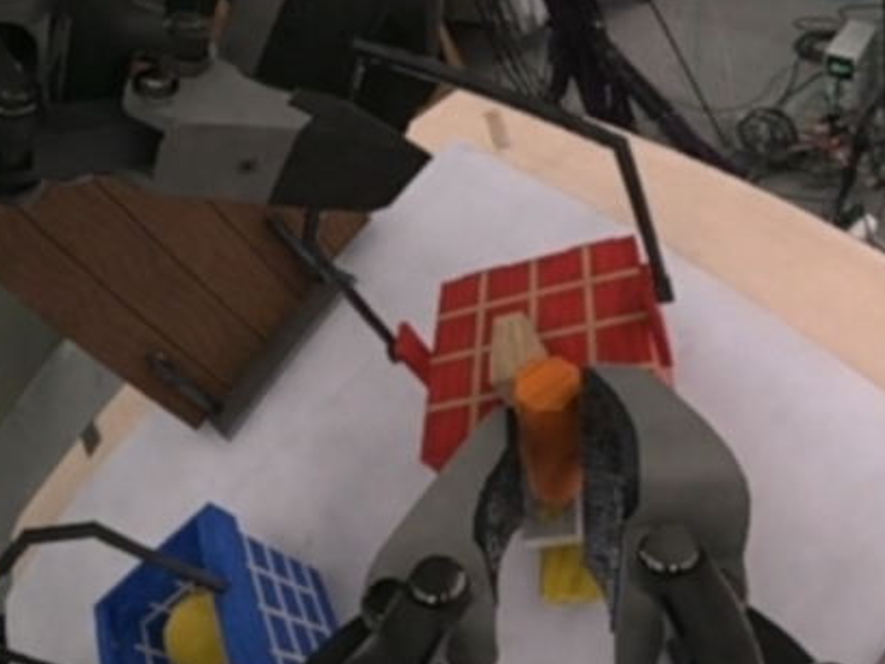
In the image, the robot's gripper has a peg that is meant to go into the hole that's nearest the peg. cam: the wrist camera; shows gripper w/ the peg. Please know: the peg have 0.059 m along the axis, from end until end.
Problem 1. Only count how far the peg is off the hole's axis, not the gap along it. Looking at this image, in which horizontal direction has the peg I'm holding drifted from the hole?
To the right.

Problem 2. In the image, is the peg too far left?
No

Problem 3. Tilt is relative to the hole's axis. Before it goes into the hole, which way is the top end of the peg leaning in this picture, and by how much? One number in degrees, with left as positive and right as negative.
-15.9°

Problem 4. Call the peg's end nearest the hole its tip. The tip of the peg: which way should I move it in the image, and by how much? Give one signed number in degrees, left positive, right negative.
-15.9°
